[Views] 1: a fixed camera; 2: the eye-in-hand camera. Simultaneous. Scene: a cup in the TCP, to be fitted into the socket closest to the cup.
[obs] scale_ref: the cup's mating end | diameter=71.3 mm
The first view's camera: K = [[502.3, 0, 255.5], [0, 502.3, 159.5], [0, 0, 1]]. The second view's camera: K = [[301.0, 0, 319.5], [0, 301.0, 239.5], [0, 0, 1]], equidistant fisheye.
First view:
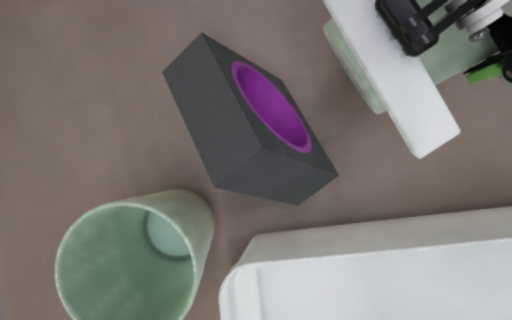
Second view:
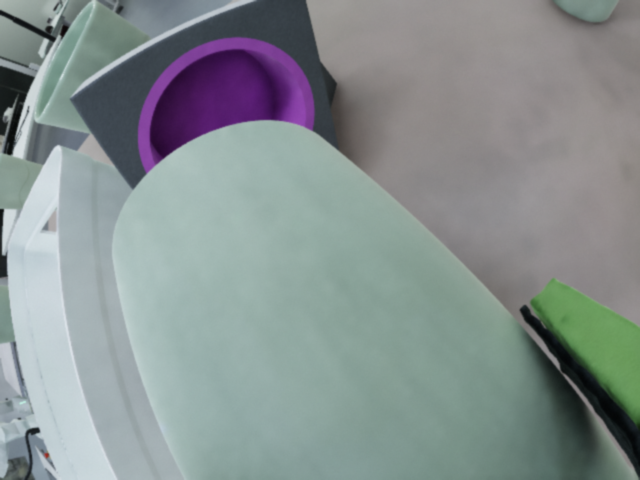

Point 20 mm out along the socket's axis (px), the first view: (294, 87)
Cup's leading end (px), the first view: (348, 71)
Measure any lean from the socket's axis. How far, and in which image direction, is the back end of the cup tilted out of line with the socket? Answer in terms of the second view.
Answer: 3° to the right
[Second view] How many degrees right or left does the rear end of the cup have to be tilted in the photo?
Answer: 3° left.
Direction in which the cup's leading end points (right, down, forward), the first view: [-0.84, 0.52, 0.17]
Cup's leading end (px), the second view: (232, 225)
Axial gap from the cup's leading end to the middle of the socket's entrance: 57.1 mm
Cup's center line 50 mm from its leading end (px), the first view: (418, 27)
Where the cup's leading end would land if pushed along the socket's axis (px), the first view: (282, 126)
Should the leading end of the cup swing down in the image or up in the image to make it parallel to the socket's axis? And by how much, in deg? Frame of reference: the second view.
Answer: Down, 14°
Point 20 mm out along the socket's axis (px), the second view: (249, 148)
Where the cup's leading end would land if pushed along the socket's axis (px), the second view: (189, 149)
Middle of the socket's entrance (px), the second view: (233, 132)
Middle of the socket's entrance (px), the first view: (273, 106)
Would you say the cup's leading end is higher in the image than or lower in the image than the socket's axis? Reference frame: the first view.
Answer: Lower
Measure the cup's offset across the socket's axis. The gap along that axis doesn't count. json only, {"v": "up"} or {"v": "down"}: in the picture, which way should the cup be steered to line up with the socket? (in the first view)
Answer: {"v": "up"}
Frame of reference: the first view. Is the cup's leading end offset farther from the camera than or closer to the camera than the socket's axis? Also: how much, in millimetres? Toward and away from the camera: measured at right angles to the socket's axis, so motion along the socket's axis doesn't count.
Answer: Closer, 13.7 mm
